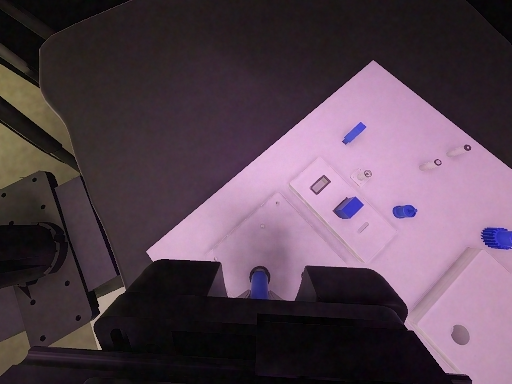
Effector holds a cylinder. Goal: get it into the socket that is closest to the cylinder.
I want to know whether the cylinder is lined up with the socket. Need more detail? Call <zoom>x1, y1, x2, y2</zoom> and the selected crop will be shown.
<zoom>210, 240, 310, 340</zoom>
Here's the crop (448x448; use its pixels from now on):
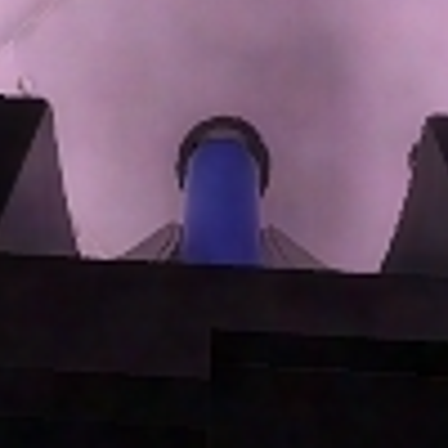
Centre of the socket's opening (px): (223, 167)
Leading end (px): (222, 171)
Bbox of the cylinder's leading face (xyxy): [187, 136, 257, 206]
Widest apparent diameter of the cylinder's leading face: 72 px
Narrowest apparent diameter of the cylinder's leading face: 70 px
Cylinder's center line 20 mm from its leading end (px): (221, 221)
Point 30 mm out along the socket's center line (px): (223, 213)
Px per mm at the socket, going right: 4.3
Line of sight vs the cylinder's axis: 26°
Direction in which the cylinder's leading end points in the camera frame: [0.03, 0.01, 1.00]

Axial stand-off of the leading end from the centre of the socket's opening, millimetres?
Hard to tell from this far: roughly 0 to 18 mm. A closer look would settle it.
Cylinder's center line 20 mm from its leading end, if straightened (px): (222, 201)
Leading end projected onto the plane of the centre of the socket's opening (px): (222, 166)
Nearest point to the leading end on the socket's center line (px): (223, 171)

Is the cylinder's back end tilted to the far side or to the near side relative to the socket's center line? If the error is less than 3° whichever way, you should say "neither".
Far side

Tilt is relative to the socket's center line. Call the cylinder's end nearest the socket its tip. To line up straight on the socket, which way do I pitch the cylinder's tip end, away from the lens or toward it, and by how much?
Away from the lens, 11°
